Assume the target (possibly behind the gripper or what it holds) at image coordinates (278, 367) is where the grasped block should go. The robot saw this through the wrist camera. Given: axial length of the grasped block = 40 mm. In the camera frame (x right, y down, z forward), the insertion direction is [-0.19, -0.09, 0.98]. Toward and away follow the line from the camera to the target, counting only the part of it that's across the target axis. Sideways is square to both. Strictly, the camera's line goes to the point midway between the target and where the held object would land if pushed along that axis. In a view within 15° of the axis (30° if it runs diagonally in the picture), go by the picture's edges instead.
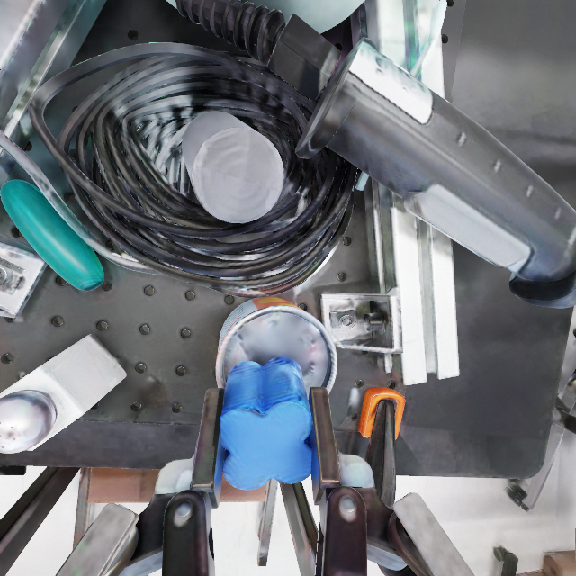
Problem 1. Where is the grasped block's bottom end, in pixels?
[267, 392]
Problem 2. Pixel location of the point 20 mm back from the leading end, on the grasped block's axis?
[267, 416]
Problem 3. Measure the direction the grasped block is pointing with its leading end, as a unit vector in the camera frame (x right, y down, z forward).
[-0.07, -0.22, 0.97]
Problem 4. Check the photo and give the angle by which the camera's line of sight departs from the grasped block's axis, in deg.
30°
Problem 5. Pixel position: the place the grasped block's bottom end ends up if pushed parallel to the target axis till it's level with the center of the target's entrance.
[265, 387]
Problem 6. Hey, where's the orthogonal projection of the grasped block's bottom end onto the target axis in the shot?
[280, 370]
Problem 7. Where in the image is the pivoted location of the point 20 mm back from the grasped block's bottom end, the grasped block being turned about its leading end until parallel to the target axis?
[272, 410]
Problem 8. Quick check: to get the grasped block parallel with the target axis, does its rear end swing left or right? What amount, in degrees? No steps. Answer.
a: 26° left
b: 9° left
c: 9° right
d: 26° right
c
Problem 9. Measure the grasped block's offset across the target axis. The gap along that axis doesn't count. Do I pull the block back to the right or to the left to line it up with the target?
right
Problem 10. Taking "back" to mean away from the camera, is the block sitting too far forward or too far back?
too far back
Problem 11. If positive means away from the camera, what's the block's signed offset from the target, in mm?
+7 mm
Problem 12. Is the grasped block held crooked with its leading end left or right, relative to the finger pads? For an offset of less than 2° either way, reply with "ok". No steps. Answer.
ok
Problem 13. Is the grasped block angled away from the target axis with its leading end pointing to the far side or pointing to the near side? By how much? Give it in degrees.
near side, 5°
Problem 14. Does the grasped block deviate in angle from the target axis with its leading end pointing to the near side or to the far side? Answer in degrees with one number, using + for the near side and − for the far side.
5
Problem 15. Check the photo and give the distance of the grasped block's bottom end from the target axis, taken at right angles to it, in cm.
1.3 cm
